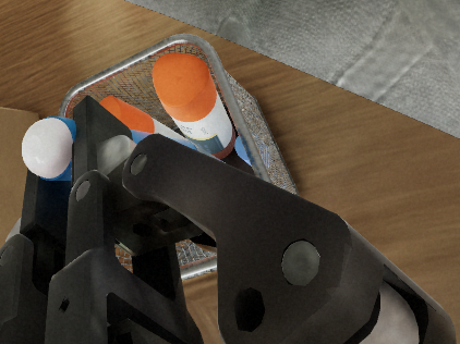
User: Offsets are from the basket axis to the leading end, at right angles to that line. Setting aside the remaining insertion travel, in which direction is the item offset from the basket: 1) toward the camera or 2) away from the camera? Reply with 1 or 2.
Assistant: 1

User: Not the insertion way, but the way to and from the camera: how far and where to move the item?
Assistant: 17.1 mm farther from the camera
